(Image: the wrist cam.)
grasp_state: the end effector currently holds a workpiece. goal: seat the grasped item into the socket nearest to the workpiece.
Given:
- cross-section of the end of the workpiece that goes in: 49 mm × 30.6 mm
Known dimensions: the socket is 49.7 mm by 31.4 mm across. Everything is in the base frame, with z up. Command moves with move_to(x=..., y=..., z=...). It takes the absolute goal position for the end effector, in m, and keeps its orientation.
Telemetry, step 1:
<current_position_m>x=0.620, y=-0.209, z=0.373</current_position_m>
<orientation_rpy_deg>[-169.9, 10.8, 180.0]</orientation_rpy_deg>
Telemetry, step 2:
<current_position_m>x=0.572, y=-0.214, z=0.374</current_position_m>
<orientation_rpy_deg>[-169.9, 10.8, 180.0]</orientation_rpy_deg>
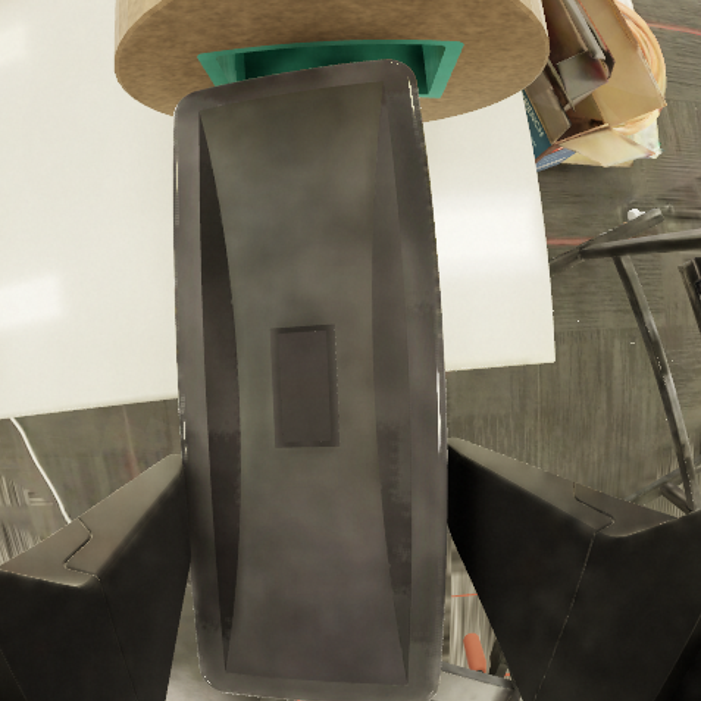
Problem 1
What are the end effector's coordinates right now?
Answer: x=0.572, y=-0.214, z=0.374
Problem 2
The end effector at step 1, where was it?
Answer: x=0.620, y=-0.209, z=0.373
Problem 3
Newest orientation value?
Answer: [-169.9, 10.8, 180.0]
